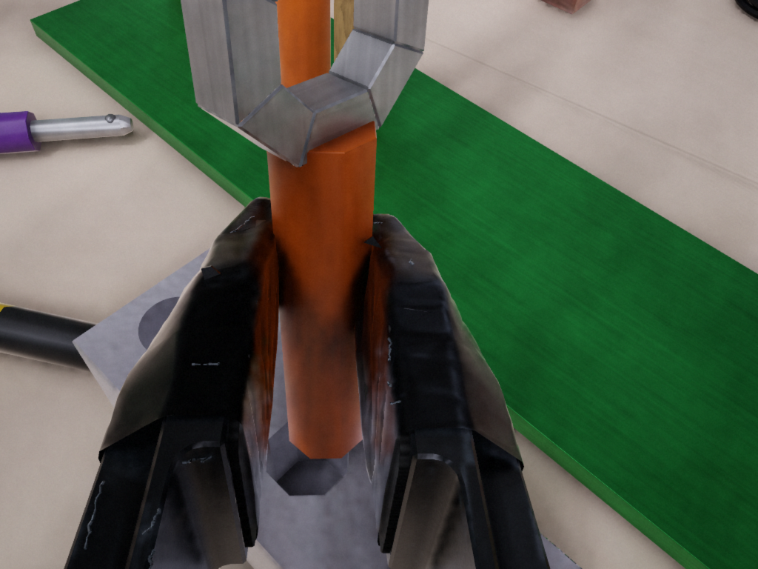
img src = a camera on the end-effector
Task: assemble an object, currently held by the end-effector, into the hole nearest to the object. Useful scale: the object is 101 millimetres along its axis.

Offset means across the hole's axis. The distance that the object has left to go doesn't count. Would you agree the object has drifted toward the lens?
No
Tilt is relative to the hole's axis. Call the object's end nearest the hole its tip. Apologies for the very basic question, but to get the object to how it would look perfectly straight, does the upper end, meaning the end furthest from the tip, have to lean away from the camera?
No
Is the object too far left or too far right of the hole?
right
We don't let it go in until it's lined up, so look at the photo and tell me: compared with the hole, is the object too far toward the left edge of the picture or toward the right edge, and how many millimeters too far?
Toward the right edge, 4.2 mm
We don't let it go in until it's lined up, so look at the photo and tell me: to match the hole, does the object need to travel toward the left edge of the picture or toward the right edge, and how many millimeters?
Toward the left edge, 4.2 mm
